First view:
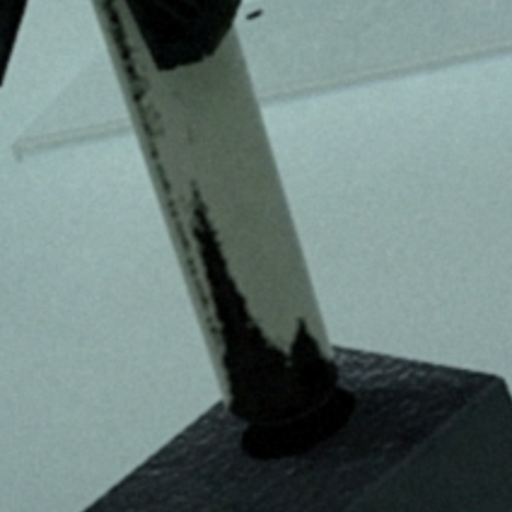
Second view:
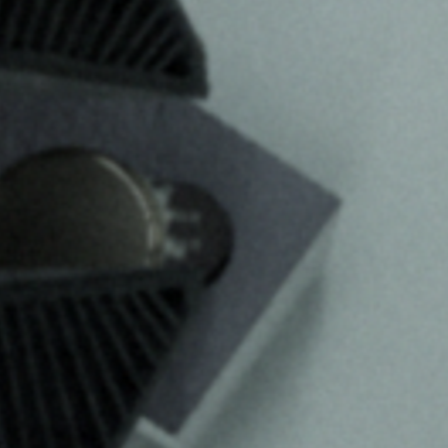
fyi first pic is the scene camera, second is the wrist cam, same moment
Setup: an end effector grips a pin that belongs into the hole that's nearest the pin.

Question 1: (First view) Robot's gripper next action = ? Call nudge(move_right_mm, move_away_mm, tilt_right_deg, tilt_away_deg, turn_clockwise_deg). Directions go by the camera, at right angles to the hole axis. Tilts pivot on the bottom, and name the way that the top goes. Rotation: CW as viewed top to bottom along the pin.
nudge(0.0, 0.0, -6, 11, 0)
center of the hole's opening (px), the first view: (298, 422)
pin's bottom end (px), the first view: (282, 390)
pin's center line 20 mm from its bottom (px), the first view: (239, 252)
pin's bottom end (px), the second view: (175, 234)
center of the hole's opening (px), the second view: (177, 241)
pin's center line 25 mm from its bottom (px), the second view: (139, 236)
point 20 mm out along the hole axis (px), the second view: (172, 212)
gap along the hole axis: 4.6 mm
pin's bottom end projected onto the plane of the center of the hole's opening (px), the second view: (177, 241)
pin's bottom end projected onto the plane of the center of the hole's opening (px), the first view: (297, 422)
